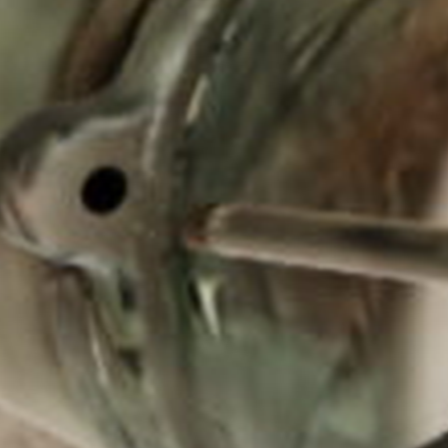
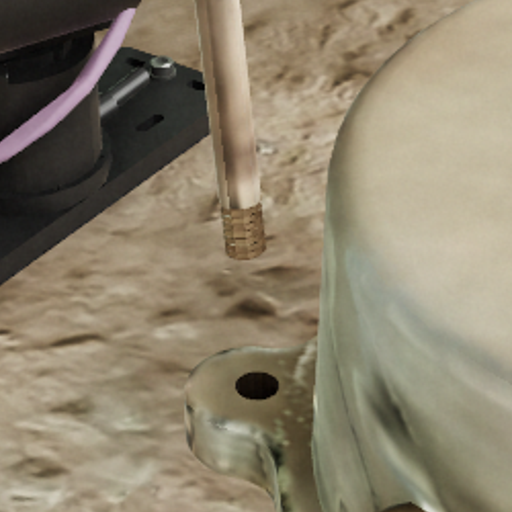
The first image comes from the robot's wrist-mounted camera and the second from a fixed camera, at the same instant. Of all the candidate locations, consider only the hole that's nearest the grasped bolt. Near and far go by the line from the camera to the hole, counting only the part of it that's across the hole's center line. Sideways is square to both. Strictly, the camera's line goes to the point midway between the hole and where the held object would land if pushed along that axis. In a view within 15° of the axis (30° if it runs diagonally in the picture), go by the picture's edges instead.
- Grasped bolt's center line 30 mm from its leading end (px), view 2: (219, 28)
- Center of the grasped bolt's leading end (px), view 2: (246, 252)
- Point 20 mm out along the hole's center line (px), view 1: (201, 224)
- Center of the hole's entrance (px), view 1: (104, 190)

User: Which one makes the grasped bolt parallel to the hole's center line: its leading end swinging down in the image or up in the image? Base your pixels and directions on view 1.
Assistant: Up

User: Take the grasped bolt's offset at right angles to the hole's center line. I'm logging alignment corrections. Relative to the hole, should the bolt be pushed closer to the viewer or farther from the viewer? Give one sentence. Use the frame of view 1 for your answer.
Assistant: It should be pushed farther from the viewer.
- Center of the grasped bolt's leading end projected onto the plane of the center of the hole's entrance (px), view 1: (91, 186)
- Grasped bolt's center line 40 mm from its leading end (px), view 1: (387, 248)
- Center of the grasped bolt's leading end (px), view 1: (198, 224)
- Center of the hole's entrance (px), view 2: (257, 386)

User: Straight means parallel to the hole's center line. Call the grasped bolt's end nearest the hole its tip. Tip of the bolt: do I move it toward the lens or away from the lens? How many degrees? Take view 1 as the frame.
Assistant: Toward the lens, 11°

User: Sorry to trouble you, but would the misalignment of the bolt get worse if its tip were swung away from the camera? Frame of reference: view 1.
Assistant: Yes
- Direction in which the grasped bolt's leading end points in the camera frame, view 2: [0.20, 0.84, 0.50]
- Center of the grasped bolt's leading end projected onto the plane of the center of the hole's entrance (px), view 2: (245, 382)

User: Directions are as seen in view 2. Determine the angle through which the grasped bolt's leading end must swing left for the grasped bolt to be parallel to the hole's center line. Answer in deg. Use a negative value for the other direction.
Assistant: 6

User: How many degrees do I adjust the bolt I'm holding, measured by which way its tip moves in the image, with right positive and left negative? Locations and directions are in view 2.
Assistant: -6°

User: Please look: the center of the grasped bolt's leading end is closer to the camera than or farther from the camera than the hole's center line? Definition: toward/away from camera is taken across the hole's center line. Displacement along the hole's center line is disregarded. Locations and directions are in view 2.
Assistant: Farther

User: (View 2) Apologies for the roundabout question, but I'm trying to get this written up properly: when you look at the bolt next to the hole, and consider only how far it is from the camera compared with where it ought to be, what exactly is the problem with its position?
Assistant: It's too far from the camera
